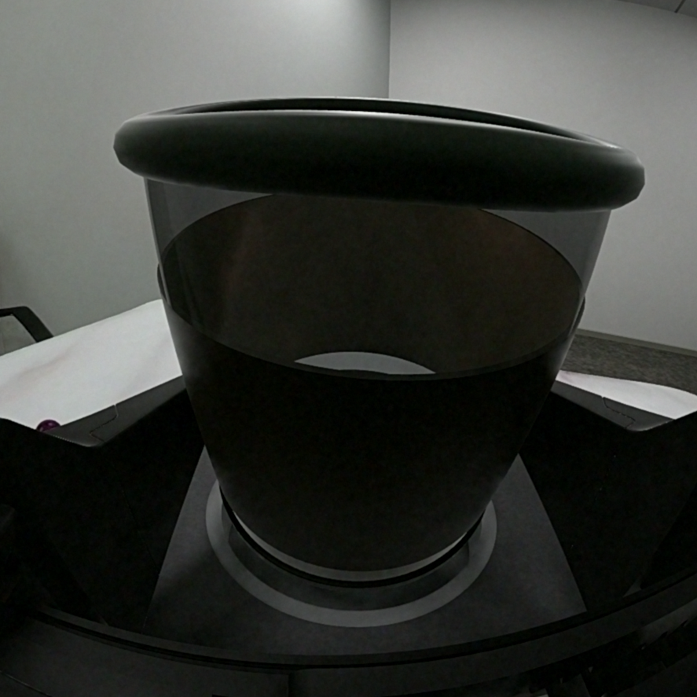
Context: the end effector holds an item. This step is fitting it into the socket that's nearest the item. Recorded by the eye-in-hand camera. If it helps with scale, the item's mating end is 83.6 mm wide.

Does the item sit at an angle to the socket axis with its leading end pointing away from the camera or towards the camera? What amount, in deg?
away, 15°
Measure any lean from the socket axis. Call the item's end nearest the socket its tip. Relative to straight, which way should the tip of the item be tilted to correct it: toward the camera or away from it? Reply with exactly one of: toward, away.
toward
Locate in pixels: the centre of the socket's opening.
[353, 501]
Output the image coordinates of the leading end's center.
[355, 466]
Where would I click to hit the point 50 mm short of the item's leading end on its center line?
[367, 335]
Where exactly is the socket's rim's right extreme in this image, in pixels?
[479, 504]
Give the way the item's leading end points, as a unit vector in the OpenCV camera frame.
[-0.02, 0.84, 0.54]
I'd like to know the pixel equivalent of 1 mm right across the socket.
3.0
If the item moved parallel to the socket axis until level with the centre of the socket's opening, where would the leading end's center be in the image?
[352, 500]
